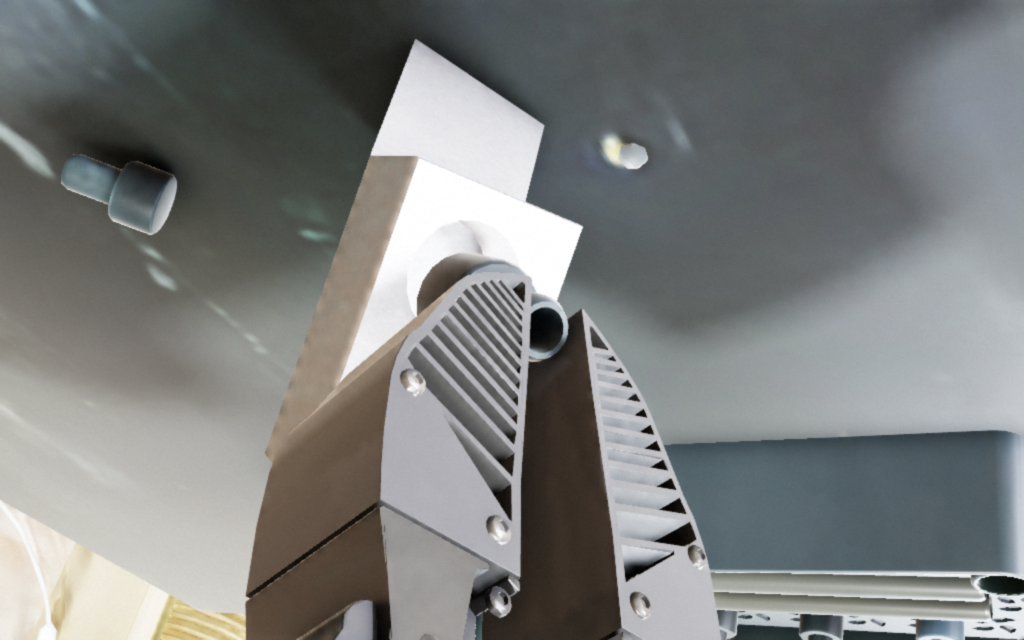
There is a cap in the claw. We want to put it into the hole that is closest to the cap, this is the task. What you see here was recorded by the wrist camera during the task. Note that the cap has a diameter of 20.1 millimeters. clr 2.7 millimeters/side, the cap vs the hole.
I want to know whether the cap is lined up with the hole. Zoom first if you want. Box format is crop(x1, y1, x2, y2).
crop(300, 140, 570, 410)
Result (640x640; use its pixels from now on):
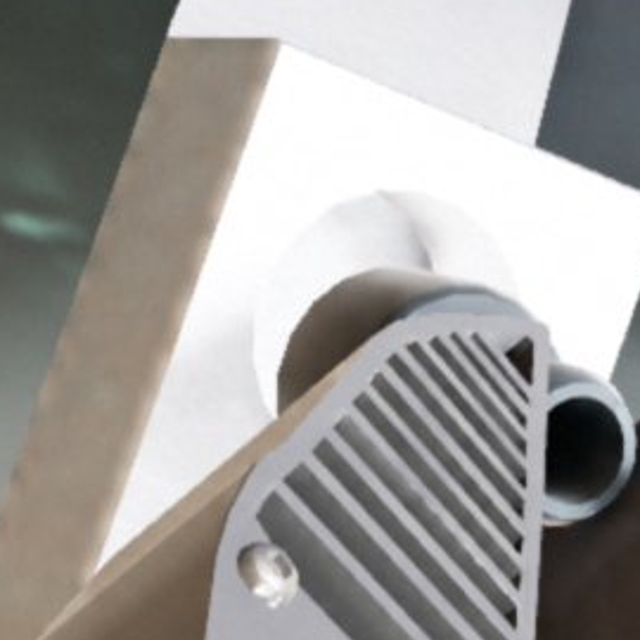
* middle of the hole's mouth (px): (392,337)
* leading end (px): (382,386)
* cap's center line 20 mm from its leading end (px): (501,426)
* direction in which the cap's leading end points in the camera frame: [-0.49, -0.16, 0.85]

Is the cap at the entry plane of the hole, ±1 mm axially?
no
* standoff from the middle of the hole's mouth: 8.8 mm
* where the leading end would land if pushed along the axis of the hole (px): (343,372)
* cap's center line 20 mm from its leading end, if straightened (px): (485,422)

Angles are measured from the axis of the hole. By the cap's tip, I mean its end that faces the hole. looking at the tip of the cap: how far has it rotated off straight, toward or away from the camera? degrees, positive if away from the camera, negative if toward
-4°

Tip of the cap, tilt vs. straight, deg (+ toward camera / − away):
4°

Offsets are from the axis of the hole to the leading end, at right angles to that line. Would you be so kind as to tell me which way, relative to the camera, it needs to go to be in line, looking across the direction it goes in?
Away from the camera

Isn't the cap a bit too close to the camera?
Yes

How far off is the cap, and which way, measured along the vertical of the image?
4.3 mm toward the bottom

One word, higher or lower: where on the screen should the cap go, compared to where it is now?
higher
